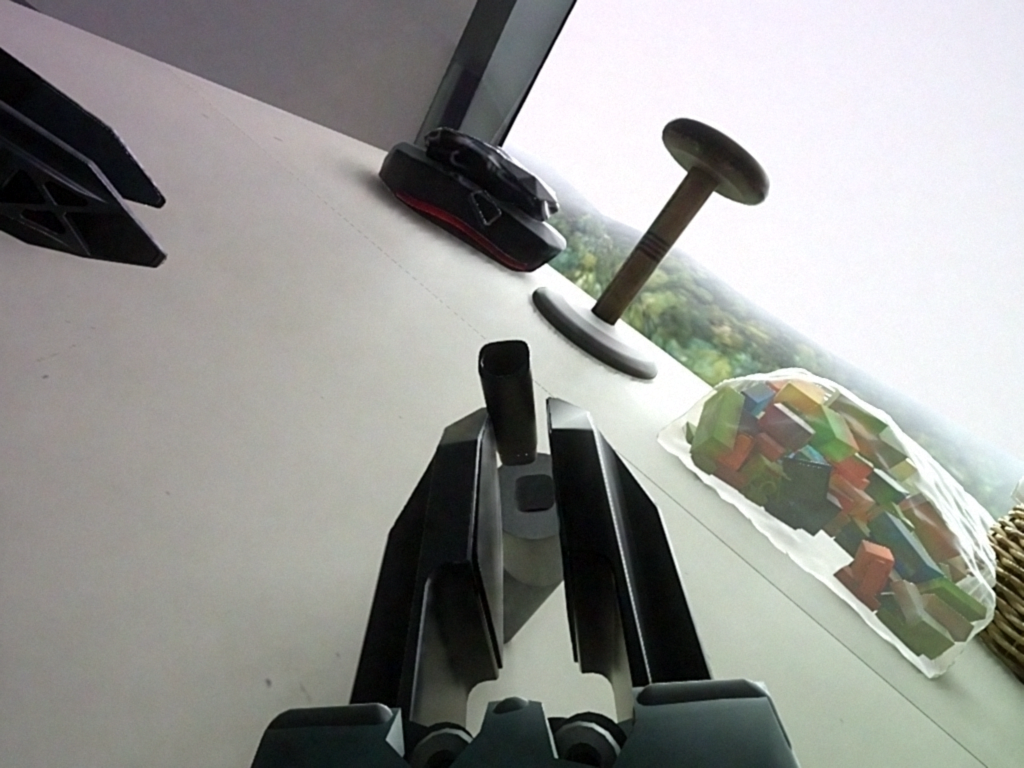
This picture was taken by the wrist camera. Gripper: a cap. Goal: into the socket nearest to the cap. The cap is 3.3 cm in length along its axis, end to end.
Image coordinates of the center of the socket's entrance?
[534, 492]

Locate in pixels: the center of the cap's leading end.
[518, 450]

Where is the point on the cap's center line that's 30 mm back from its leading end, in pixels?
[506, 369]

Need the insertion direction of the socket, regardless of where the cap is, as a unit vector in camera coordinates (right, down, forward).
[0.08, 0.66, 0.74]

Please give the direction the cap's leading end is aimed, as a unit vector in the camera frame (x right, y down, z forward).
[0.09, 0.65, 0.75]

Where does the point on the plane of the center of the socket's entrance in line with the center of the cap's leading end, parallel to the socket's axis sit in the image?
[522, 485]

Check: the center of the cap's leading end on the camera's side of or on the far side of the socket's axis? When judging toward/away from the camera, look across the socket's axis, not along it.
Far side

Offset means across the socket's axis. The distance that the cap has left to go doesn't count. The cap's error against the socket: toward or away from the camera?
Away

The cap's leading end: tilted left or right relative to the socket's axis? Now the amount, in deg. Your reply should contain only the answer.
Right, 1°

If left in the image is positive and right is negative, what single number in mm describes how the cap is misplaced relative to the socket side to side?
+2.9 mm

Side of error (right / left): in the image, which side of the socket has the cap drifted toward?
Left

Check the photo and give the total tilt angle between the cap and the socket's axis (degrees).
1°
